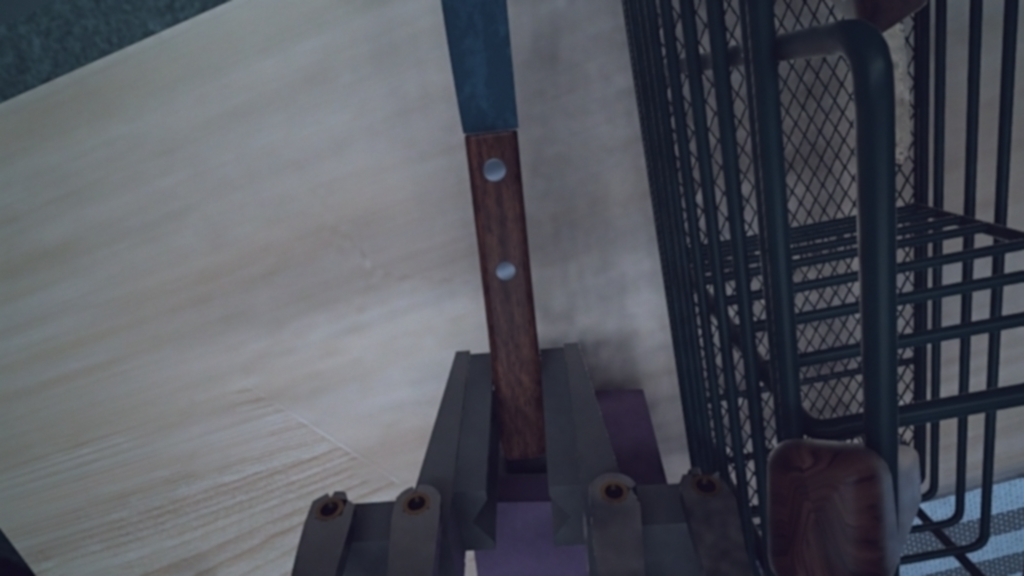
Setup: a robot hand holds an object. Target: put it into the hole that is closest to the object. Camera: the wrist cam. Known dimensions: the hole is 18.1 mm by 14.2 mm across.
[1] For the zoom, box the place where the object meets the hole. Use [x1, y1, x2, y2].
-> [400, 250, 700, 550]
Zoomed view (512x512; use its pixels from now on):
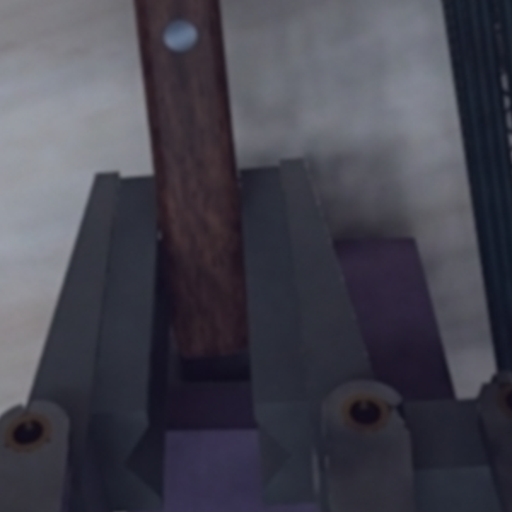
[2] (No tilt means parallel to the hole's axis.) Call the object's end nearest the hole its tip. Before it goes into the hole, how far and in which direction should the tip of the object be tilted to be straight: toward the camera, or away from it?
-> 2° toward the camera
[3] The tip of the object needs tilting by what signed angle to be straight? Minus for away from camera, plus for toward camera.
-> +2°
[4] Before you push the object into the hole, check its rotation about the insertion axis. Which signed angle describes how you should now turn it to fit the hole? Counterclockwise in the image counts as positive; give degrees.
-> -7°
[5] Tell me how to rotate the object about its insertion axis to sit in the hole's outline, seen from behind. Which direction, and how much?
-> Clockwise, 7 degrees
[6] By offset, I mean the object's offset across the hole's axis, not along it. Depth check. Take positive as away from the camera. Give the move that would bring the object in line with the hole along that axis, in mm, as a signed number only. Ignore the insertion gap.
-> +4.3
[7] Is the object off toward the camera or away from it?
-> toward
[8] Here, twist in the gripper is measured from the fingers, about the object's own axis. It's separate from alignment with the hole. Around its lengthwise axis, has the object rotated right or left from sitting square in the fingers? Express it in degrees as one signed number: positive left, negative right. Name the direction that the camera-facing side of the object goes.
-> -3
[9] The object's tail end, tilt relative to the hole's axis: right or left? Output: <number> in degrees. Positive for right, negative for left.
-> -1
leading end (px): [214, 345]
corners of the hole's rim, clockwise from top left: [179, 338], [269, 336], [268, 380], [171, 382]
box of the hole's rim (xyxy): [171, 336, 269, 382]
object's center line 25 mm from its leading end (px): [201, 227]
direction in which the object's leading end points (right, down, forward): [0.10, 0.94, 0.34]
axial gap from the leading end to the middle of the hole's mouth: 6.0 mm
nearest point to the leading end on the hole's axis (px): [219, 331]
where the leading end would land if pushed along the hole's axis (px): [217, 372]
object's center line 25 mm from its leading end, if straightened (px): [202, 225]
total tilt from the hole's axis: 2°
